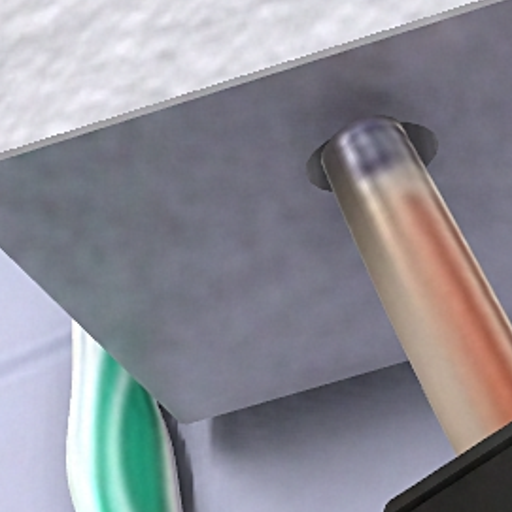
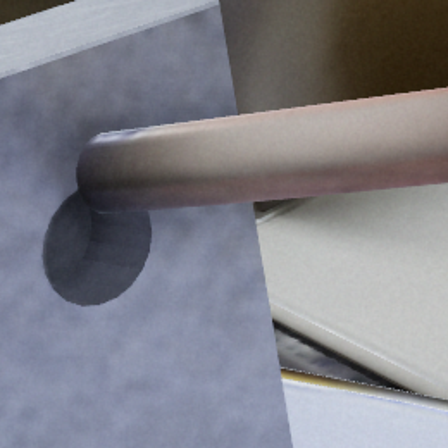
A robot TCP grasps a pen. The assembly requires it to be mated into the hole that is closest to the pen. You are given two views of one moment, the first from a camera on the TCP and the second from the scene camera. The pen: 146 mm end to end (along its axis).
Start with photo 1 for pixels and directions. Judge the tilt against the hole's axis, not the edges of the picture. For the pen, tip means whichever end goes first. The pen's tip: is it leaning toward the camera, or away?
away

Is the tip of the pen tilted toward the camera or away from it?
away

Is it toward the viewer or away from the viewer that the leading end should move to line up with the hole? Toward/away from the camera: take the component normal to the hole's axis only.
Away

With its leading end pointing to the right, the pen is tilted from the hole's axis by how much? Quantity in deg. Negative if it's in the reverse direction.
-12.3

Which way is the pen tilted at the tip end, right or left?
Left

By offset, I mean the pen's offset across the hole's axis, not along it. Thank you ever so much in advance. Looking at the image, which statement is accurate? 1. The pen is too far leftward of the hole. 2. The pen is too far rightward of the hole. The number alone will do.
1
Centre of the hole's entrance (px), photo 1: (371, 158)
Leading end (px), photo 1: (361, 145)
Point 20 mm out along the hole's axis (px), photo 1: (405, 322)
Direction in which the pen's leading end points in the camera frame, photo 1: [-0.34, -0.64, 0.69]
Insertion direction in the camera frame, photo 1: [-0.15, -0.78, 0.60]
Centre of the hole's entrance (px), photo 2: (97, 244)
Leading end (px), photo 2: (105, 173)
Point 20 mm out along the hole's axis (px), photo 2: (203, 263)
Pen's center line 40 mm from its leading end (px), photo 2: (402, 140)
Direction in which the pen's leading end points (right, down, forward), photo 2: [-0.67, -0.09, 0.74]
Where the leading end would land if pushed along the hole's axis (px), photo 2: (89, 171)
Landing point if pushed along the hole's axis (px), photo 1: (356, 120)
